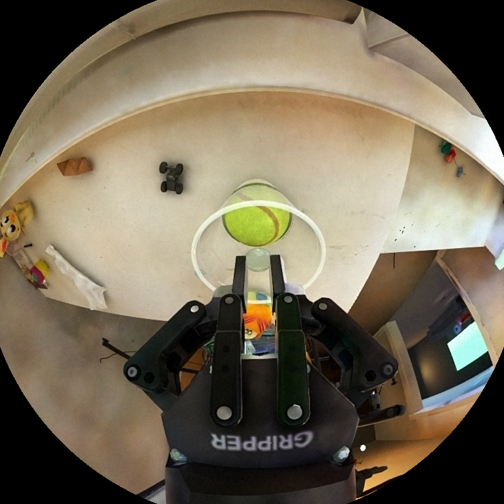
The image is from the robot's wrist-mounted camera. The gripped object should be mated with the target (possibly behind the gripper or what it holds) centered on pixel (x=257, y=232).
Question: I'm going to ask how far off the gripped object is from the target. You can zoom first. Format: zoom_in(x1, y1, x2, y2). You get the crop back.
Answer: zoom_in(220, 190, 320, 290)
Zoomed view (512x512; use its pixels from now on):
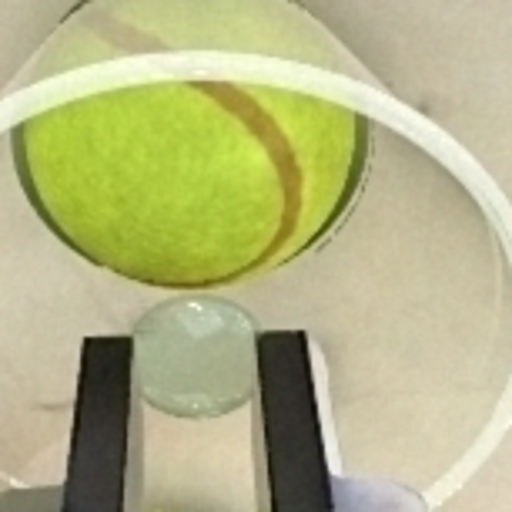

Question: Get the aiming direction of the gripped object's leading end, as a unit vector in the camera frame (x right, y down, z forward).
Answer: [0.01, -0.56, 0.83]

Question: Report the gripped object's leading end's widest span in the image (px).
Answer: 138 px

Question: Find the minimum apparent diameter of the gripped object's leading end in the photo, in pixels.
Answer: 112 px

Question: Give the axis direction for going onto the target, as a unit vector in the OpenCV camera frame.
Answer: [0.00, -0.64, 0.77]

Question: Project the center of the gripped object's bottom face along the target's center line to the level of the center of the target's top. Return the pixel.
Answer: (192,225)

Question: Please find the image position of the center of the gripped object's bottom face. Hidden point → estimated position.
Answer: (196,345)

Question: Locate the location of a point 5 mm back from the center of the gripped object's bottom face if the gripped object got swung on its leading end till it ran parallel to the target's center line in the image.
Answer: (197,369)

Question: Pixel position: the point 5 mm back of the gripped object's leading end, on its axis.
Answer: (197,366)

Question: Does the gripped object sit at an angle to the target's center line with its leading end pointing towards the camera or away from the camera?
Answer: Away

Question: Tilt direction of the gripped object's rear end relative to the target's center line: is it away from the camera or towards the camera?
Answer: Towards

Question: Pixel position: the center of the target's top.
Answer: (193,217)

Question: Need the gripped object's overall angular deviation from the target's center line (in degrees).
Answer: 6°
